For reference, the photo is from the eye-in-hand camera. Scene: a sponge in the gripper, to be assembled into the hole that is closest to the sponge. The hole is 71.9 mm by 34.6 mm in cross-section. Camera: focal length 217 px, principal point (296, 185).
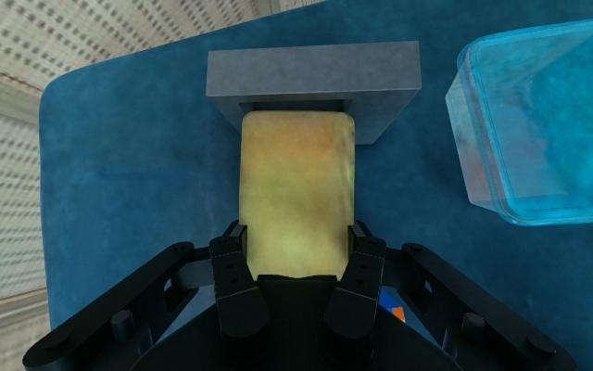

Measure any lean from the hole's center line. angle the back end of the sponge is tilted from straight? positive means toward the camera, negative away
-4°
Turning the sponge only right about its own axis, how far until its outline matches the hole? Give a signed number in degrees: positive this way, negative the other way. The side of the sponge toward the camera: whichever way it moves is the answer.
-4
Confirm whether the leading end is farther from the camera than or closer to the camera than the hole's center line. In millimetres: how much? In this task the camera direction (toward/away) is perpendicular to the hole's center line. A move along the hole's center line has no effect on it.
0 mm
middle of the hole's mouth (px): (295, 113)
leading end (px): (297, 119)
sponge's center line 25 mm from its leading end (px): (297, 155)
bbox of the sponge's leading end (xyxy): [248, 109, 344, 127]
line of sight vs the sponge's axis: 69 degrees
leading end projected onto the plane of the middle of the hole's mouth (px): (297, 113)
